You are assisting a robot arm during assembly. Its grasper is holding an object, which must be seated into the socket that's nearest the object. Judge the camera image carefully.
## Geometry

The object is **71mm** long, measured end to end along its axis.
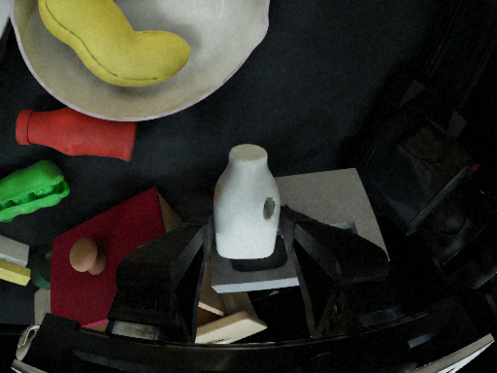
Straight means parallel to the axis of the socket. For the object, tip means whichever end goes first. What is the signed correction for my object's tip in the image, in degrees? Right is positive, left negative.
12.0°
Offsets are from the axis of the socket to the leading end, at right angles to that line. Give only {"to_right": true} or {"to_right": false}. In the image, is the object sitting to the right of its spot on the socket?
{"to_right": false}
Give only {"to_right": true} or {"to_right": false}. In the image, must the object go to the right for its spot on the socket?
{"to_right": true}
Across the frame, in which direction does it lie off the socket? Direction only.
left
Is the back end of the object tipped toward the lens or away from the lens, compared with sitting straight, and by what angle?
Away from the lens, 13.5°
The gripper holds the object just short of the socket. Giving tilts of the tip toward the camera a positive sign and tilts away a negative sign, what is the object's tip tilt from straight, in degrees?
+13.5°
